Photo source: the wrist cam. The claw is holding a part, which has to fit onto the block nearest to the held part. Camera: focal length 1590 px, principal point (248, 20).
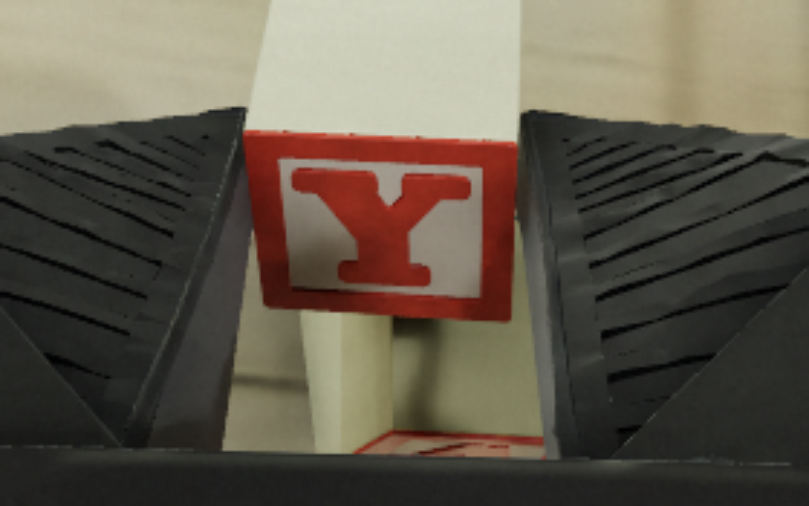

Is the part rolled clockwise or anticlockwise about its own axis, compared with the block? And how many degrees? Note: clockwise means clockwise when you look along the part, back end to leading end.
clockwise, 8.0°
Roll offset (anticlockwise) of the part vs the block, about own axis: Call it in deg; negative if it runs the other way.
-8.0
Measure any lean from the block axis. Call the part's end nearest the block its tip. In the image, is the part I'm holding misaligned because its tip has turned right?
Yes
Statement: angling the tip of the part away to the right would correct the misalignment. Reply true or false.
false
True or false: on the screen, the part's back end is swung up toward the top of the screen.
True
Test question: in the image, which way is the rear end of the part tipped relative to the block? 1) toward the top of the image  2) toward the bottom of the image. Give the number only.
1
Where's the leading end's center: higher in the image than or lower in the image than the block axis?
higher
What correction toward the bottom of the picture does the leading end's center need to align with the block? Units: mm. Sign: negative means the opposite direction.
9
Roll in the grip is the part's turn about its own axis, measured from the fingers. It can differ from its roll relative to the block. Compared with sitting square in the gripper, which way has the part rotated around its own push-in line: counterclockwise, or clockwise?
It has rotated clockwise, by 4.3 degrees.
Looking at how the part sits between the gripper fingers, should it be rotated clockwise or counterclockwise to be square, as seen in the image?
Counterclockwise
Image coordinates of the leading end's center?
(395, 220)
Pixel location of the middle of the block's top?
(498, 323)
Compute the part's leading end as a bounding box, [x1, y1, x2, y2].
[263, 130, 516, 323]
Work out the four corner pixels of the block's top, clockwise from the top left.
(388, 203), (598, 219), (612, 447), (390, 435)
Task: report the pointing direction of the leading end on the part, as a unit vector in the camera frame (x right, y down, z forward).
[0.08, 0.76, 0.65]
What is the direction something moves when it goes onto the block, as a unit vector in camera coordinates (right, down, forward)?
[-0.17, 0.38, 0.91]
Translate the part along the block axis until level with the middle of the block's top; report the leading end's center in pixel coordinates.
(370, 247)
